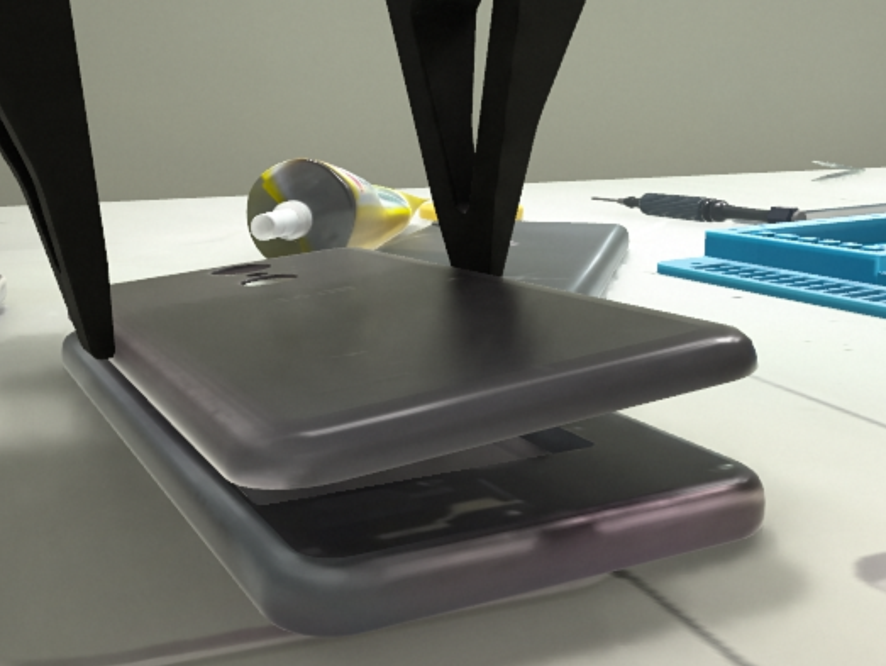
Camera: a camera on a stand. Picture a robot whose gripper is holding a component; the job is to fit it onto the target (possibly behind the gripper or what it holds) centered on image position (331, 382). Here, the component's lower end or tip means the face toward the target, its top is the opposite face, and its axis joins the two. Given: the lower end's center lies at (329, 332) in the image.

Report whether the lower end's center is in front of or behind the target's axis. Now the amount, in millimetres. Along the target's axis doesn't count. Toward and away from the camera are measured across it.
In front, 0.8 mm
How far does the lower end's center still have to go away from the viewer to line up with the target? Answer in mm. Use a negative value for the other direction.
+0.8
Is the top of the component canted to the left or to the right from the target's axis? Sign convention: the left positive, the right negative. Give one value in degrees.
+5
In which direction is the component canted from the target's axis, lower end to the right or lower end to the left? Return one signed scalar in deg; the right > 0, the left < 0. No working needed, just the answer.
+5
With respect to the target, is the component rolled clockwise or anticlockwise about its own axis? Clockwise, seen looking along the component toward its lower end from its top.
Clockwise
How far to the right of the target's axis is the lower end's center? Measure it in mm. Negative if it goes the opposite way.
-0.2
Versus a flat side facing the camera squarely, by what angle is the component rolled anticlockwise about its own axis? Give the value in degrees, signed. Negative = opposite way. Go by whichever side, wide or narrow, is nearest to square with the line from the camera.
+19
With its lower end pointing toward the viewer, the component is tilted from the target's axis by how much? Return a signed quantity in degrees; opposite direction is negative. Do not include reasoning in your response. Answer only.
0
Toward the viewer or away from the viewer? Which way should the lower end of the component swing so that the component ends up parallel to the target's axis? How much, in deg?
0 degrees
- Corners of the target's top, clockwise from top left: (58, 327), (350, 298), (787, 474), (287, 584)
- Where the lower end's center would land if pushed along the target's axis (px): (330, 383)
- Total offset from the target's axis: 0.8 mm
